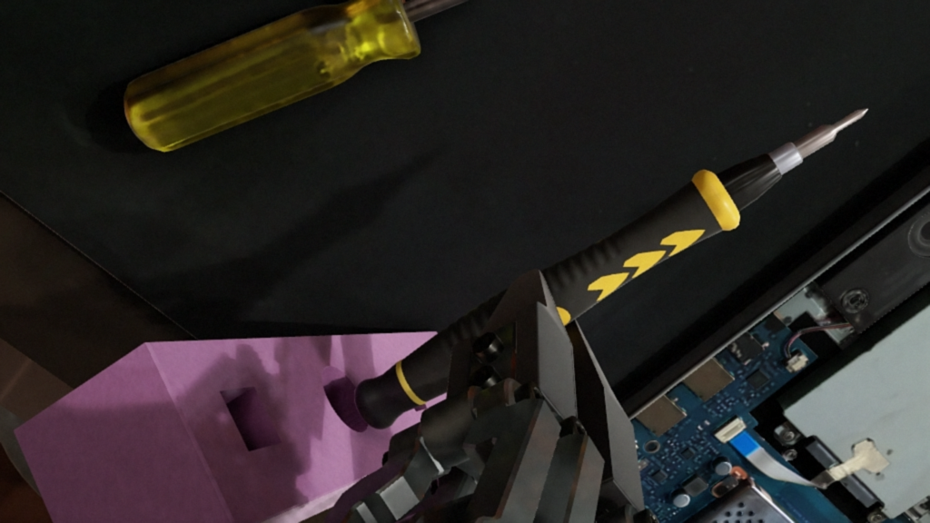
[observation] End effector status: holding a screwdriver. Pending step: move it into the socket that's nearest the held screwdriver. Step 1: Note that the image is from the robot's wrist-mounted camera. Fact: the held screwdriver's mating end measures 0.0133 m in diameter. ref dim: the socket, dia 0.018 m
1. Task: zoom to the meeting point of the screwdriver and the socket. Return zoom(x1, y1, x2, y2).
zoom(300, 330, 480, 510)
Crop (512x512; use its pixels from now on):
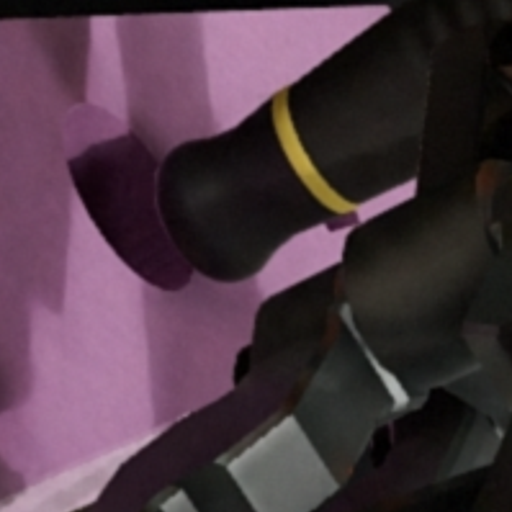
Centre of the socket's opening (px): [129, 195]
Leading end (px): [186, 228]
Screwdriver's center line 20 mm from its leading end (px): [375, 114]
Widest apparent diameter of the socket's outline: 212 px
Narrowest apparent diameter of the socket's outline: 86 px
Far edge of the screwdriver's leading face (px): [209, 213]
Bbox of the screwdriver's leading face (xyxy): [142, 165, 228, 291]
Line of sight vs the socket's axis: 67°
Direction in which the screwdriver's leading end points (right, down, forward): [-0.82, 0.52, 0.23]
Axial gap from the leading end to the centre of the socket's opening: 1 mm
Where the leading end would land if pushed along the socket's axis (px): [175, 234]
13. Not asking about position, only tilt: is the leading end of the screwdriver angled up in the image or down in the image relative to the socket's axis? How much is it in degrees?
0°
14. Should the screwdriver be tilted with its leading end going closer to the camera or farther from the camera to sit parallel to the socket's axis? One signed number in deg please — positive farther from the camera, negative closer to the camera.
-1
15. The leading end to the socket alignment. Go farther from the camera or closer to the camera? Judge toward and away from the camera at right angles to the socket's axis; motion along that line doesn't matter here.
Closer
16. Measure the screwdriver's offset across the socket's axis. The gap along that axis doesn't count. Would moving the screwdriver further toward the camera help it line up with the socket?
Yes
